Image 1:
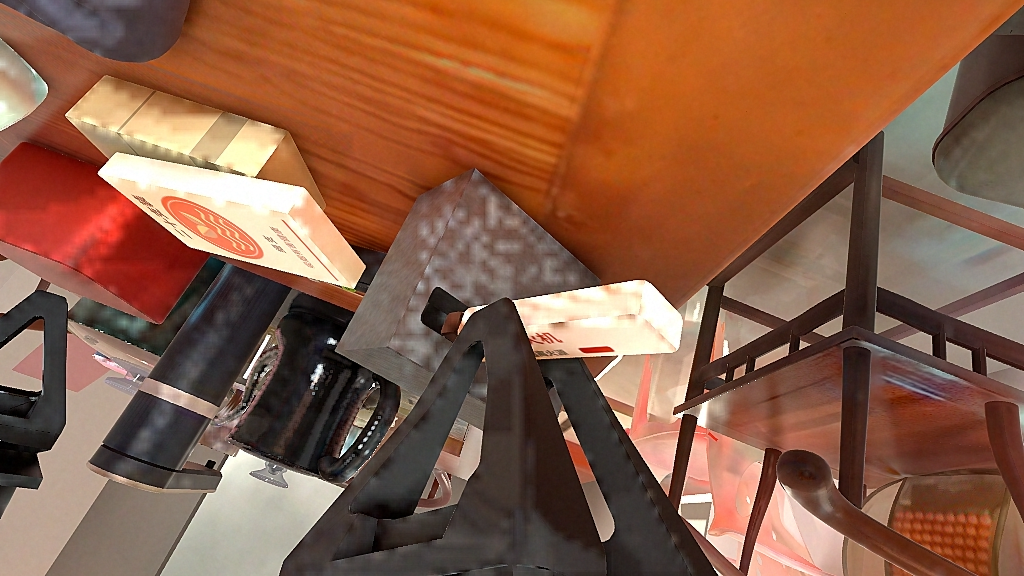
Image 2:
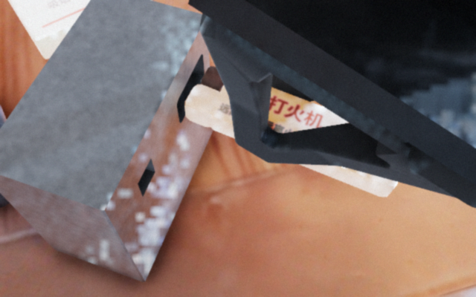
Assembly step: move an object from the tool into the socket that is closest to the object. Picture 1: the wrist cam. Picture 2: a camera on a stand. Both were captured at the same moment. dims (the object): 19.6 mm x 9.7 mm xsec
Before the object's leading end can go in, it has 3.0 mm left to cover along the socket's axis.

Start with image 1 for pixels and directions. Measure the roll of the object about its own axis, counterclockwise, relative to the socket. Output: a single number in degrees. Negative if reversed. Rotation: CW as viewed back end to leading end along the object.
1

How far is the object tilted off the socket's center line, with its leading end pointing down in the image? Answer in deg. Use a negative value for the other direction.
0

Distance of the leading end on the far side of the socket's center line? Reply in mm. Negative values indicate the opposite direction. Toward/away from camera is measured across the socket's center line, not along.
0

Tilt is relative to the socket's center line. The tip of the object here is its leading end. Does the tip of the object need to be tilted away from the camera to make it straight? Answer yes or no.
yes

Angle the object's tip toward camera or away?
away

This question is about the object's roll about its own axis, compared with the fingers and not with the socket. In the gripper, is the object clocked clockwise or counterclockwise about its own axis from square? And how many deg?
counterclockwise, 1°
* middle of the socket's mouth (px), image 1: (454, 320)
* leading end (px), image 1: (462, 337)
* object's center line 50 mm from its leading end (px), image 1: (585, 324)
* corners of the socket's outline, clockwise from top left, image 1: (435, 284), (487, 320), (473, 355), (418, 320)
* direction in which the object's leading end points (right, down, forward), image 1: [-0.70, 0.13, 0.70]
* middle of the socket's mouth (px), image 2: (191, 88)
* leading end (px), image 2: (194, 90)
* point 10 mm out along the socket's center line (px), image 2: (217, 96)
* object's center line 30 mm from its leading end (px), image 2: (276, 122)
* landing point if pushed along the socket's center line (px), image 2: (186, 87)
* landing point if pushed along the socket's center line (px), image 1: (456, 337)

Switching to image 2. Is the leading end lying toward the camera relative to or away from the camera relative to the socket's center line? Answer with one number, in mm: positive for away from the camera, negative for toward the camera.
-6

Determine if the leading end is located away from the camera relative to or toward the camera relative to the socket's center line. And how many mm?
toward, 6 mm
